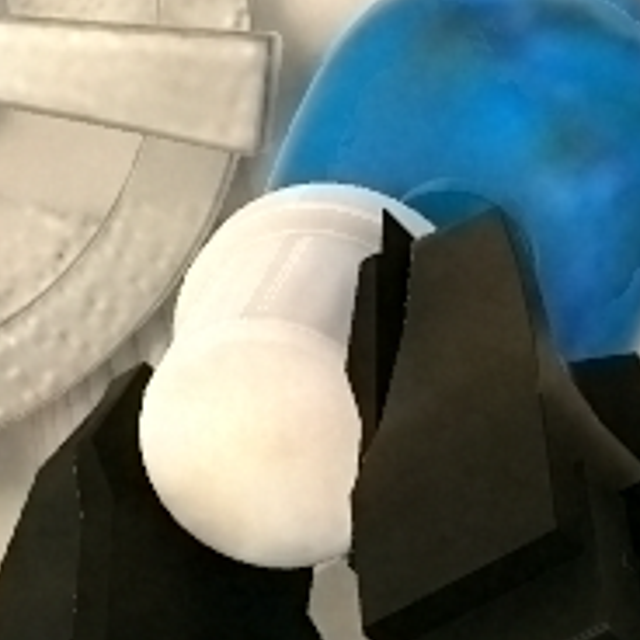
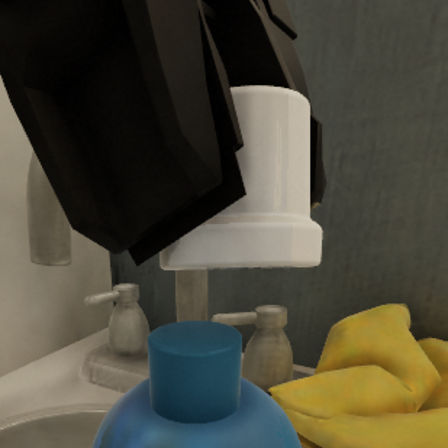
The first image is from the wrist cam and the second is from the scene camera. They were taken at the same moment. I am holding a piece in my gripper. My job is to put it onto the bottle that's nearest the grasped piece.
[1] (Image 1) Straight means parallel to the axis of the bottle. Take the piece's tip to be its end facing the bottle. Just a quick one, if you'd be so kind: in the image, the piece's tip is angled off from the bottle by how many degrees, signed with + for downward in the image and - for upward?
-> -13°
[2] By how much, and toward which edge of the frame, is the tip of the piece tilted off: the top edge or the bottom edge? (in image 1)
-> 13° toward the top edge
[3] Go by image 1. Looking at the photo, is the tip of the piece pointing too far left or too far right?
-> It's pointing too far right.
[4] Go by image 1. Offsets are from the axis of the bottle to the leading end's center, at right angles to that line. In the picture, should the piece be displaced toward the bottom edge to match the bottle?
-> No
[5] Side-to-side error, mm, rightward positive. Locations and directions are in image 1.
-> -8.9 mm
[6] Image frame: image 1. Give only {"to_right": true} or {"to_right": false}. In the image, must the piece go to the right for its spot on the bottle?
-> {"to_right": true}
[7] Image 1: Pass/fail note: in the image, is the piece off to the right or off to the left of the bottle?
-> Off to the left
